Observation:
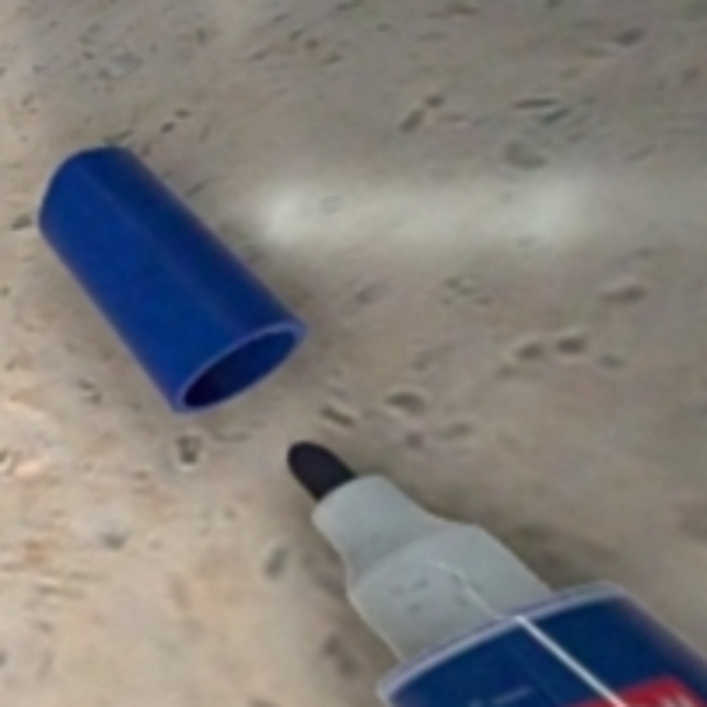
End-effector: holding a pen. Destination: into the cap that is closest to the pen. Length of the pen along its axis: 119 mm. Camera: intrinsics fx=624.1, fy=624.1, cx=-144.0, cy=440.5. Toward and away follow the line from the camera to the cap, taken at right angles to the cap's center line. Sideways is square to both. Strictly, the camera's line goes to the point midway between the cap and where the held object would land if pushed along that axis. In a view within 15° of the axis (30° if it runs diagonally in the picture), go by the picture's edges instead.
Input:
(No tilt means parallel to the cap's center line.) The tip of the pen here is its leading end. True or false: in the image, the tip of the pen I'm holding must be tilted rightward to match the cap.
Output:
True
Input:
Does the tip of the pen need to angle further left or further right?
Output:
Further right
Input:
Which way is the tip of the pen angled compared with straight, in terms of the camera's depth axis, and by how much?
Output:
Away from the camera, 13°
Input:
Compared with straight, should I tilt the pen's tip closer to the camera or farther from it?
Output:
Closer to the camera.
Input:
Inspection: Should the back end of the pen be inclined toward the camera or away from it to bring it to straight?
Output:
The back end should be inclined 13° away from the camera.
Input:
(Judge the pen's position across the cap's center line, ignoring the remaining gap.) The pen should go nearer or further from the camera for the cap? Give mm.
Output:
Nearer, 5.1 mm.
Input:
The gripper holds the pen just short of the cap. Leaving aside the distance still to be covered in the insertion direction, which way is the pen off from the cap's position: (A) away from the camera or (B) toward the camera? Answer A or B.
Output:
A
